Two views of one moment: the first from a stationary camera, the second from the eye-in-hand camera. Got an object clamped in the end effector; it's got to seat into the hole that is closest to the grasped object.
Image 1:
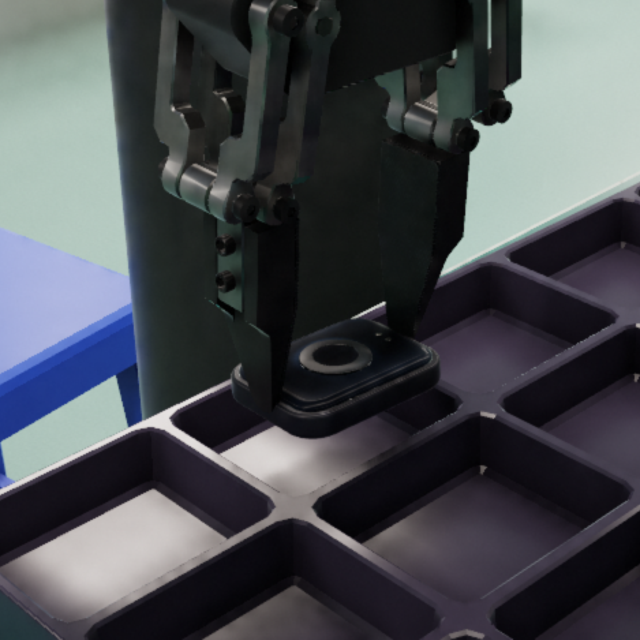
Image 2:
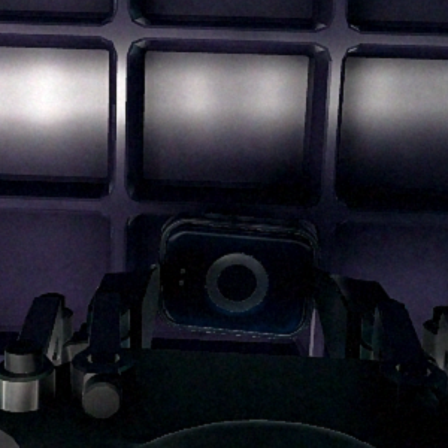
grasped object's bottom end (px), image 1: (336, 389)
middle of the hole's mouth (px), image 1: (316, 410)
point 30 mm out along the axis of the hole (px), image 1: (314, 318)
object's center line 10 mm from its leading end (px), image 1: (335, 357)
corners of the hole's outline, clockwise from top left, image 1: (162, 417), (335, 333), (470, 402), (294, 500)
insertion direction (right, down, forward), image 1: [0.03, 0.88, 0.48]
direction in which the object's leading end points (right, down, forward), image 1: [0.04, 0.89, 0.44]
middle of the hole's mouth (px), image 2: (219, 292)
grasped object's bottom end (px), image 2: (235, 270)
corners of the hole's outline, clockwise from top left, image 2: (125, 212), (320, 219), (310, 370), (122, 362)
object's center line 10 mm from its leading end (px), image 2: (236, 282)
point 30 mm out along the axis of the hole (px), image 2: (221, 327)
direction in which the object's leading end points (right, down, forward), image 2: [0.05, -0.22, 0.97]
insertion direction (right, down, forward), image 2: [0.04, -0.18, 0.98]
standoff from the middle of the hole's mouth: 15.0 mm
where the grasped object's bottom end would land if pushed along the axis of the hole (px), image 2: (233, 256)
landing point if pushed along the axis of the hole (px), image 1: (337, 435)

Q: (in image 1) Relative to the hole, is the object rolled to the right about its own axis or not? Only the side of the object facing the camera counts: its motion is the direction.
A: no

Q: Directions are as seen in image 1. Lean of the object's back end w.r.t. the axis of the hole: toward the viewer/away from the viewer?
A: away

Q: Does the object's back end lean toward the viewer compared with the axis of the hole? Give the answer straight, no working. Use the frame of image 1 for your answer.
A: no

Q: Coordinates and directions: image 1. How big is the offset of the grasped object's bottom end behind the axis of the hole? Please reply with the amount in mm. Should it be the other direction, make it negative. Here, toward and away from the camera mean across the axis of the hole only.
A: -13.1

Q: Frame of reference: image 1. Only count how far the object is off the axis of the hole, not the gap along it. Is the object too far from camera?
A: No

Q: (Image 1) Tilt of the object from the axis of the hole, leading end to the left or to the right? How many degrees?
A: 1° right
